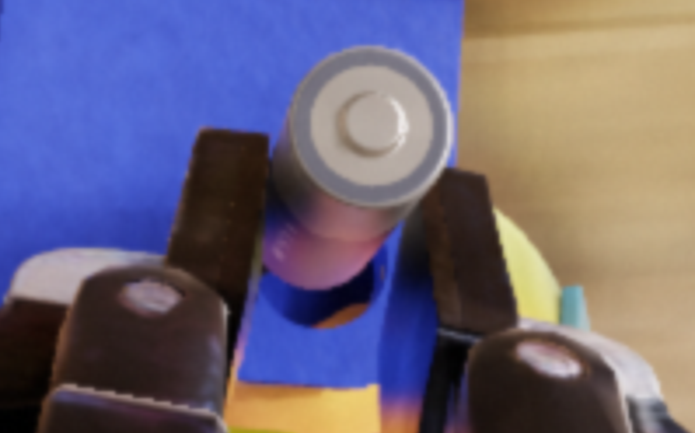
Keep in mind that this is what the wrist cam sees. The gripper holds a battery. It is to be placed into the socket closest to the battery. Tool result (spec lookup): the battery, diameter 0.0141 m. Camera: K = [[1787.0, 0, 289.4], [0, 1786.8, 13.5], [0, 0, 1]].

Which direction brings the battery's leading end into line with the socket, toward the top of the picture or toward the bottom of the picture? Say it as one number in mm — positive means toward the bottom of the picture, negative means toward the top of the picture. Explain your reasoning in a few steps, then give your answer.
Leading end at (314, 225), socket at (320, 260)
Gap along the axis ≈ 15.3 mm
Pushed straight in, it lands at (301, 247)
Its miss has a component of 12.9 px toward the top of the picture
Scale that way ≈ 8.44 px/mm
Offset = 12.9 / 8.44 = 1.5 mm
So: 1.5
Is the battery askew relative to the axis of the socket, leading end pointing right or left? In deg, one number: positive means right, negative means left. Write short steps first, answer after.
Leading end at (314, 225)
50 mm back along its center line: (372, 122)
If it were straight, that would be at (370, 127)
The difference has a component of 2.2 px right
At about 11.92 px/mm, that's 2.2 / 11.92 = 0.2 mm
Its rear end leans asin(0.2 / 50) = 0° that way
So: 0
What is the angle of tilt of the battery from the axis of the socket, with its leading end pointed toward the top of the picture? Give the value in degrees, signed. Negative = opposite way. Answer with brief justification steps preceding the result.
Leading end at (314, 225)
50 mm back along its center line: (372, 122)
If it were straight, that would be at (370, 127)
The difference has a component of 4.4 px toward the top of the picture
At about 11.73 px/mm, that's 4.4 / 11.73 = 0.4 mm
Its rear end leans asin(0.4 / 50) = 0° that way
So: 0
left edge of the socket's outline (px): (252, 259)
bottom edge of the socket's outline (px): (320, 329)
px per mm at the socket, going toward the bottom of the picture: 8.5
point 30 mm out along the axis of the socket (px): (349, 217)
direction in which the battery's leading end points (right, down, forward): [-0.08, 0.29, 0.95]
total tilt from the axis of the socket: 0°
